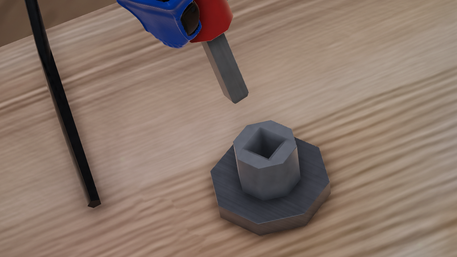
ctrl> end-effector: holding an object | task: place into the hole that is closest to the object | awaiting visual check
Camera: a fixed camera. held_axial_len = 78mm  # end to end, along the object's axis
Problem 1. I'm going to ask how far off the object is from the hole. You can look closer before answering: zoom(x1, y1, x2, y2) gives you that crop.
zoom(190, 30, 350, 190)
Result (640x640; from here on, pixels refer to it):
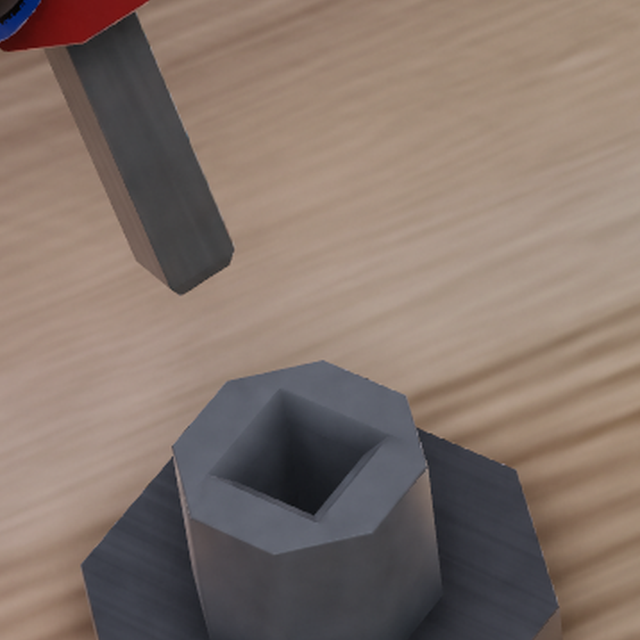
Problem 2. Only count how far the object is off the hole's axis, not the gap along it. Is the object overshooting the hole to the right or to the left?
left
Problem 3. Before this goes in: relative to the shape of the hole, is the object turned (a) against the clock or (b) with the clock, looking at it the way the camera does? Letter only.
b
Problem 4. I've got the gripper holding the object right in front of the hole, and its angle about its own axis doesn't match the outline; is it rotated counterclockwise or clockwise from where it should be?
It's rotated 23° clockwise from where it should be.
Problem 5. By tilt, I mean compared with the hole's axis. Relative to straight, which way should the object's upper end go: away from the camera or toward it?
Its upper end should go toward the camera.
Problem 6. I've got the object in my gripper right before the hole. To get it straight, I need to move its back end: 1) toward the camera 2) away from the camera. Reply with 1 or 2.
1
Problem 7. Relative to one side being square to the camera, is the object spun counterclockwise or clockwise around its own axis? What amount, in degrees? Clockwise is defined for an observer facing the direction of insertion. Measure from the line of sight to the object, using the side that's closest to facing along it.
17 deg counterclockwise
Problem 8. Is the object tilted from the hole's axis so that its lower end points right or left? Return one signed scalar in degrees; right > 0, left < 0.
12
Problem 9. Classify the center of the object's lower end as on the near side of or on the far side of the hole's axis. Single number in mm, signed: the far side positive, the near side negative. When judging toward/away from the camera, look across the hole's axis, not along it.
3
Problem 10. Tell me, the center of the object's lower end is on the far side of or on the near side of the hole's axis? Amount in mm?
3 mm to the far side
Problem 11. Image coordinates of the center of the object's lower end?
[192, 269]
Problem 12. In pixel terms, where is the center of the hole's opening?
[298, 454]
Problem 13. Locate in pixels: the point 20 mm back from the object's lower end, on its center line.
[123, 108]
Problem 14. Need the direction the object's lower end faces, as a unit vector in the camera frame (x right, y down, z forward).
[0.33, 0.75, 0.58]
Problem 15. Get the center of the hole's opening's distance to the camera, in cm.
54.4 cm
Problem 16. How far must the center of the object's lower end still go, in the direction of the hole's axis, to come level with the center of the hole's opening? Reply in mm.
26 mm
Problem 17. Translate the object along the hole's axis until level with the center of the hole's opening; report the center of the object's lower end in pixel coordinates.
[220, 446]
